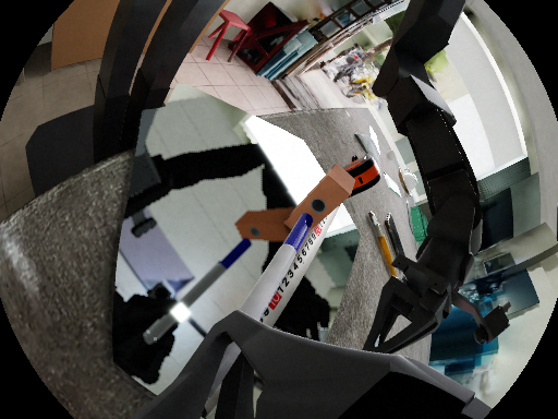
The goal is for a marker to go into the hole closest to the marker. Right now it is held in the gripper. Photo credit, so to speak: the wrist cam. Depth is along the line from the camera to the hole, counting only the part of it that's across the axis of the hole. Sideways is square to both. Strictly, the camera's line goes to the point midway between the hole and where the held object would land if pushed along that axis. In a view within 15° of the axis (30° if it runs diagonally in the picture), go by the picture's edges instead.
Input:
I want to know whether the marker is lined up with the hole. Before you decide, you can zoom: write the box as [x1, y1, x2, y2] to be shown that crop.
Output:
[250, 180, 360, 290]
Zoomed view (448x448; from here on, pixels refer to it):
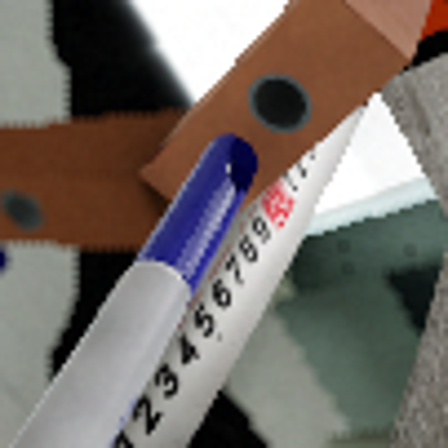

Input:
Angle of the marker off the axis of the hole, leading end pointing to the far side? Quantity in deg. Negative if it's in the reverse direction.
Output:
6

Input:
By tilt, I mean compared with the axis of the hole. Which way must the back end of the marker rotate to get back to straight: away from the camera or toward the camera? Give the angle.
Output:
Away from the camera, 6°

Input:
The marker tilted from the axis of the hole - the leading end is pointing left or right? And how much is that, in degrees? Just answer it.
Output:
2° left

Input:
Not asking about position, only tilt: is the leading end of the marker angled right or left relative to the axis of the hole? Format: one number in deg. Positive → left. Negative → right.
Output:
2

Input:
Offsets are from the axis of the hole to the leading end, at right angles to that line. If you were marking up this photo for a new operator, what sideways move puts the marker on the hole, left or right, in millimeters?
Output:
Right, 2.0 mm

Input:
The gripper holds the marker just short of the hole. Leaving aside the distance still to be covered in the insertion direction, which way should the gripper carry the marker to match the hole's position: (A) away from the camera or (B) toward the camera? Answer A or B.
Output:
B

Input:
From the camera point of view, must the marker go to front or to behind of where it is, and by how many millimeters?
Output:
To front, 3.3 mm

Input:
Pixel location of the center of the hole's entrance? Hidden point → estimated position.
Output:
(279, 103)

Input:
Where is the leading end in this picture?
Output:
(233, 158)

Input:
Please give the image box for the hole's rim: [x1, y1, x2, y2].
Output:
[253, 79, 306, 127]

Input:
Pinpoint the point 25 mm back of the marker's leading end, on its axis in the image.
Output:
(189, 236)

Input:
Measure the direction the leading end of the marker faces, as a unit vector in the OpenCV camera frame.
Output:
[0.39, -0.45, 0.80]

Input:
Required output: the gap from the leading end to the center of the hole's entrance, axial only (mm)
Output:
17.6

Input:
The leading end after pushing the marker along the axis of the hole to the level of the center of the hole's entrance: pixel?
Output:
(263, 109)

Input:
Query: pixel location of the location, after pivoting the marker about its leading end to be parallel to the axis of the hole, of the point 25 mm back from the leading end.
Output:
(178, 243)
